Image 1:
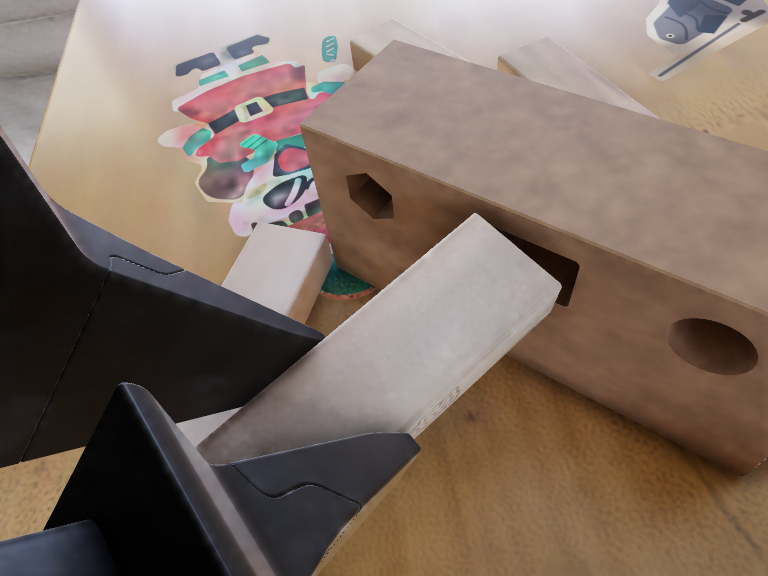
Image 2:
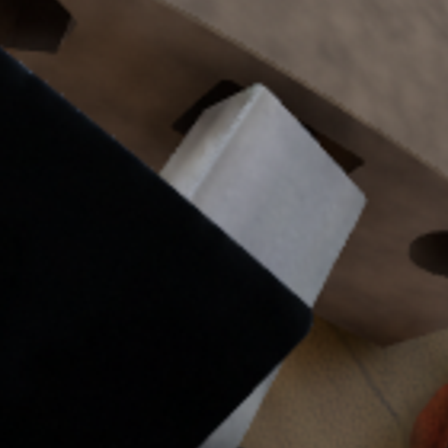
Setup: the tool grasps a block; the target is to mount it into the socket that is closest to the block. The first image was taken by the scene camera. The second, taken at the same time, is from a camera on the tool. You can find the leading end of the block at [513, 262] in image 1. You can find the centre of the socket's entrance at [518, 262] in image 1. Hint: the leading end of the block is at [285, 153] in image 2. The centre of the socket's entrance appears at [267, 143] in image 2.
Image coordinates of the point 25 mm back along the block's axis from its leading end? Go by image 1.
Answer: [429, 336]
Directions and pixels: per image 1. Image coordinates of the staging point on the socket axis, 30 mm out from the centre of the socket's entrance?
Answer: [449, 360]
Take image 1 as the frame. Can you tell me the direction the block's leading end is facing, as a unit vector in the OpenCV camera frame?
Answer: [0.75, -0.63, 0.23]
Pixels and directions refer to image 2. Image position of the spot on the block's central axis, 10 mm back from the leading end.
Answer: [256, 201]
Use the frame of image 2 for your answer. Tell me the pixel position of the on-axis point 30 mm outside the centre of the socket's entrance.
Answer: [232, 313]
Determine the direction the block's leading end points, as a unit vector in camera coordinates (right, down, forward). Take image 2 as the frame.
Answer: [0.47, -0.84, 0.28]
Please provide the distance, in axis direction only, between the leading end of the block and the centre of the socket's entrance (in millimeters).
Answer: 4.4 mm
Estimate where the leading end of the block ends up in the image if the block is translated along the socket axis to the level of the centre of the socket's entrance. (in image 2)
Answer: [290, 131]
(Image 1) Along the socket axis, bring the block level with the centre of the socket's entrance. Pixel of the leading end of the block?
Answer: [522, 249]
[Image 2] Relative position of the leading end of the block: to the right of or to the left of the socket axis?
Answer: Right
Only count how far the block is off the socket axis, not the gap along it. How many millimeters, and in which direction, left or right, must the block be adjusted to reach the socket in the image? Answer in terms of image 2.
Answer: 3.0 mm, left
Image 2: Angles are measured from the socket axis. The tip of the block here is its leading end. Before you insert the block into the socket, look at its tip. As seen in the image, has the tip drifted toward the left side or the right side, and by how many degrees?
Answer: The right side, 16 degrees
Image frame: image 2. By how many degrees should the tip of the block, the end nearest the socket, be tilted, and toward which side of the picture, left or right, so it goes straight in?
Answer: 16° to the left
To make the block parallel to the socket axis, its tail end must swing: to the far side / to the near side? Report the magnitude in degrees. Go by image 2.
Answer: Far side, 2 deg
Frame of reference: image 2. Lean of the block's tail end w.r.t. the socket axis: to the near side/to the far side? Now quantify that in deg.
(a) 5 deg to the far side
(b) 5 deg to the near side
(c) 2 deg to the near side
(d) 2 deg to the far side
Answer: c
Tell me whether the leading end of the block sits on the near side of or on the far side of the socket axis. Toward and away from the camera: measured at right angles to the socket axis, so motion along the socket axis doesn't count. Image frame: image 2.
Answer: Near side
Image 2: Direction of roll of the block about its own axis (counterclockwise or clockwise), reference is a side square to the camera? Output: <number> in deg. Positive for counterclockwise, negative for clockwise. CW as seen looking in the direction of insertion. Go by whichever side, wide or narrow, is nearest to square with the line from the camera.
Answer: -26
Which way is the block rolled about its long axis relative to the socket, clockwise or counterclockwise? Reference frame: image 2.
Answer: Clockwise
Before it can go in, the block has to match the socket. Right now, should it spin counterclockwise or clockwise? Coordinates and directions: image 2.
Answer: counterclockwise
